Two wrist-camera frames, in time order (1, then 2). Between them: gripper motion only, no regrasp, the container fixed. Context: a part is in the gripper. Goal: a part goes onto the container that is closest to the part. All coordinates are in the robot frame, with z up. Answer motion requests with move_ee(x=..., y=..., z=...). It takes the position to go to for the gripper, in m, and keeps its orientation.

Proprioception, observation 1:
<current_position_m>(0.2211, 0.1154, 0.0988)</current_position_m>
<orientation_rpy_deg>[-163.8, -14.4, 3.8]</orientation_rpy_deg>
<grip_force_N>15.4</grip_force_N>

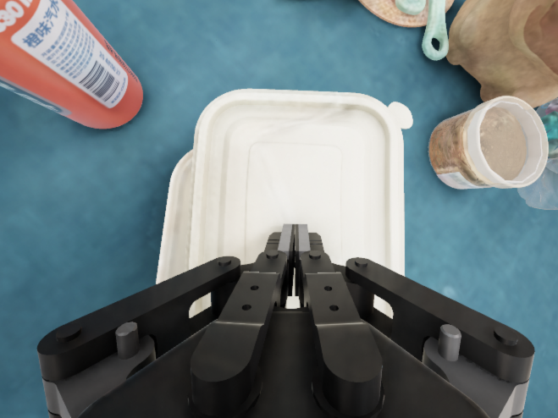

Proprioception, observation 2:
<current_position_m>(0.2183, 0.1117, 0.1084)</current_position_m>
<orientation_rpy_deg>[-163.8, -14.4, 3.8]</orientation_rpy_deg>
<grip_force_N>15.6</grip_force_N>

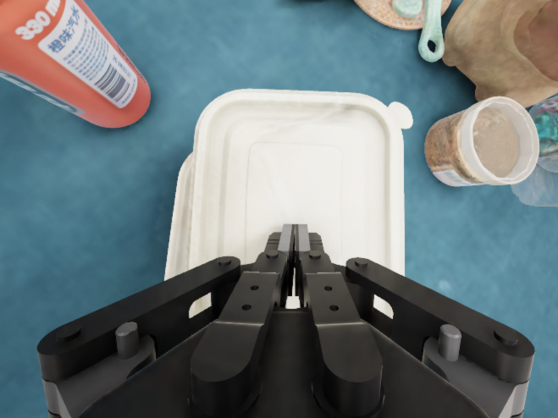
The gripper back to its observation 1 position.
move_ee(x=0.2211, y=0.1154, z=0.0988)
